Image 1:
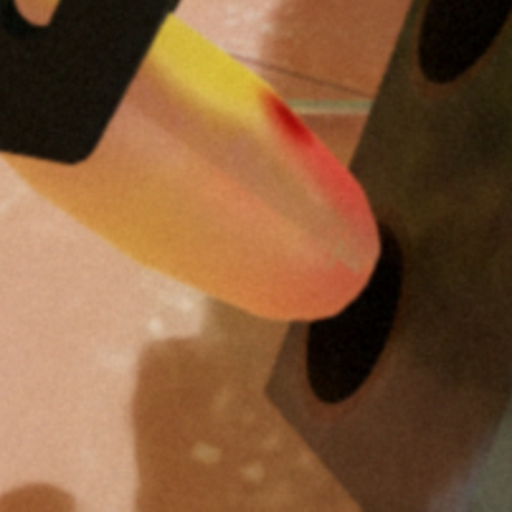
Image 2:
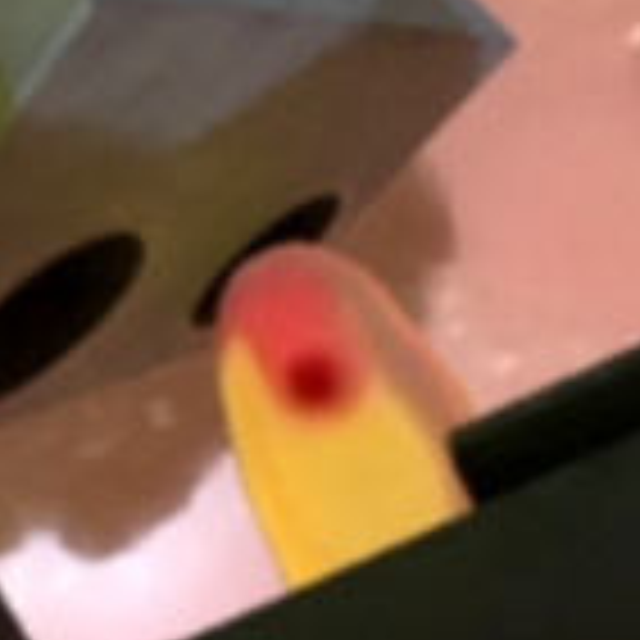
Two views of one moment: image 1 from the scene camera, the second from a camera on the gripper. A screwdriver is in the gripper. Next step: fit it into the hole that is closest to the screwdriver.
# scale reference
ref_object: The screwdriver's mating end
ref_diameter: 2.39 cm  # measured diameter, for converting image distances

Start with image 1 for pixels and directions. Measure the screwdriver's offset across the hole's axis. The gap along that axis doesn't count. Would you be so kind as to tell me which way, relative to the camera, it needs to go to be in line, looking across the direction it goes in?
Away from the camera
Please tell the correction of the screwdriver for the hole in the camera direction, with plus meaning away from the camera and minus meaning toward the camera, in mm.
+2 mm
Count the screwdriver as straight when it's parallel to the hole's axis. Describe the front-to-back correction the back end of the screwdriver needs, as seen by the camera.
Leaning toward the camera
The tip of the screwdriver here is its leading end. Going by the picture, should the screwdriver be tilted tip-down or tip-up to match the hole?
tip-up
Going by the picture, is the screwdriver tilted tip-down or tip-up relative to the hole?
tip-down
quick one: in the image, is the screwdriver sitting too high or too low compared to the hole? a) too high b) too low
a
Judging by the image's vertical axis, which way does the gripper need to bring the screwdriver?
Down
